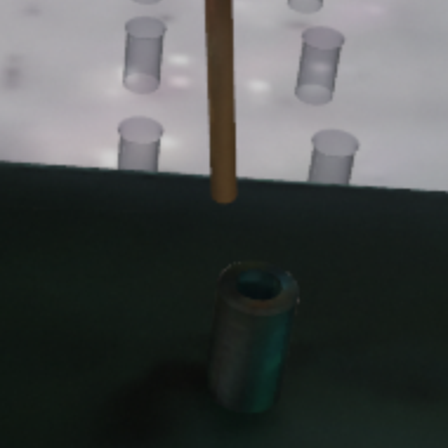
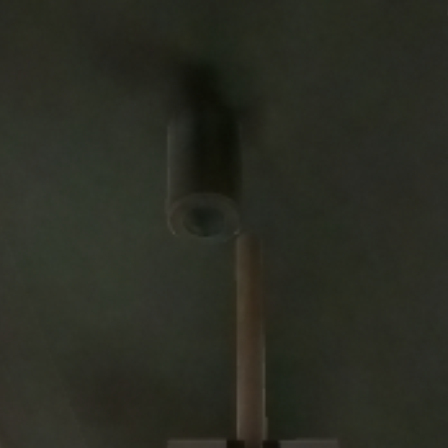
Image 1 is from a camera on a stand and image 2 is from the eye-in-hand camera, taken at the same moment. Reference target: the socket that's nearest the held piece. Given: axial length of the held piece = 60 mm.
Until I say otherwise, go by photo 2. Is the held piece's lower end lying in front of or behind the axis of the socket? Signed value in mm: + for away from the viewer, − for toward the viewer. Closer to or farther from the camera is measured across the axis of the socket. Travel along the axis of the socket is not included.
-4.4

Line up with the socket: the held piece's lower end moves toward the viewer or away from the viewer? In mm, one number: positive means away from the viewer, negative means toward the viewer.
4.4

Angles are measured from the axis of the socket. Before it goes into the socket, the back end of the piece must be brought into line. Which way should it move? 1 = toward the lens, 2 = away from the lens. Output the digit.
2

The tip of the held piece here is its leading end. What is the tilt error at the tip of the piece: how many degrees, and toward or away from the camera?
7° away from the camera

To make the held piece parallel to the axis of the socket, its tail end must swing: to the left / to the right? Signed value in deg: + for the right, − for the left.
0

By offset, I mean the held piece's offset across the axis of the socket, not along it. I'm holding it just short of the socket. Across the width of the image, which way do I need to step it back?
To the left.

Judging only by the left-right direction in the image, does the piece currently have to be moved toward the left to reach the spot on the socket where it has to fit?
Yes
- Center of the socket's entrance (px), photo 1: (258, 284)
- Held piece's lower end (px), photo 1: (224, 196)
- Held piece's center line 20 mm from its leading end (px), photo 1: (219, 24)
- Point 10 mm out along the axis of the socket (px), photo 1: (270, 206)
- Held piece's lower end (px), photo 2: (248, 240)
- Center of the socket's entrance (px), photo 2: (205, 221)
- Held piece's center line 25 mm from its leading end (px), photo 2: (251, 424)
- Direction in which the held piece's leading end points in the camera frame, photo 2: [0.00, -0.66, 0.75]
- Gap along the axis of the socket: 6.8 mm
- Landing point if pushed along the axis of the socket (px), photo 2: (247, 191)
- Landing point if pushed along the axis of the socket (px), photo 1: (217, 249)

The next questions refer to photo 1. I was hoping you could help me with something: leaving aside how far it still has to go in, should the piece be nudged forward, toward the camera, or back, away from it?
forward
